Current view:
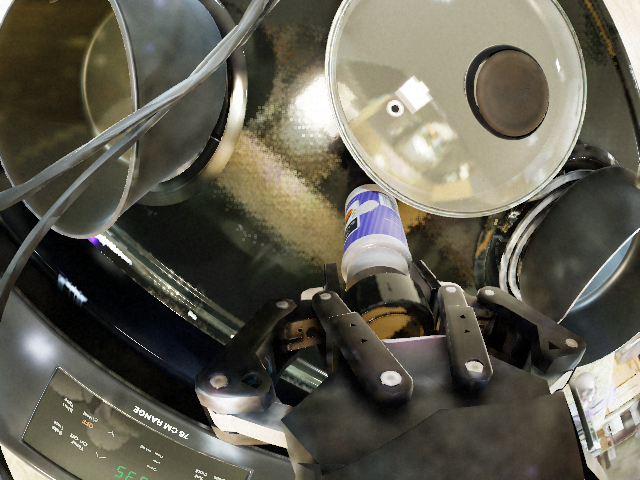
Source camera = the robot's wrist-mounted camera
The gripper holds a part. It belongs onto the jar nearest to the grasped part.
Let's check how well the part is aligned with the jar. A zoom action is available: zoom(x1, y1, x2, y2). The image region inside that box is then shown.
zoom(310, 230, 460, 380)
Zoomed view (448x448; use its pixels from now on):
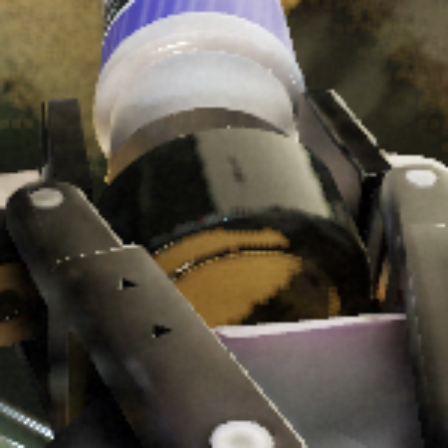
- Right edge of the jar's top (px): (305, 176)
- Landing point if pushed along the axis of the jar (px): (210, 159)
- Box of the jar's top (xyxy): [106, 108, 303, 251]
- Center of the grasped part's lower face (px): (216, 233)

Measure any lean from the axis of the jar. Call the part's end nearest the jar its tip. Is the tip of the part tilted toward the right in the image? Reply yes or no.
no

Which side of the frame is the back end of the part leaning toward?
Right
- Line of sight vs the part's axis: 44 deg
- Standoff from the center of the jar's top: 18.5 mm

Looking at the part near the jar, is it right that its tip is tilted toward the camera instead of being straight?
No

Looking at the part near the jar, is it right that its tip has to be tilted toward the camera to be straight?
Yes

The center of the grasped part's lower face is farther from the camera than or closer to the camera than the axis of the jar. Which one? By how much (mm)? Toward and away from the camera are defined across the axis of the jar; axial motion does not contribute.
Closer, 6.7 mm

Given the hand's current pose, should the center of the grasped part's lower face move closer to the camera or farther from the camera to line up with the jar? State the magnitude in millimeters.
Farther, 6.7 mm
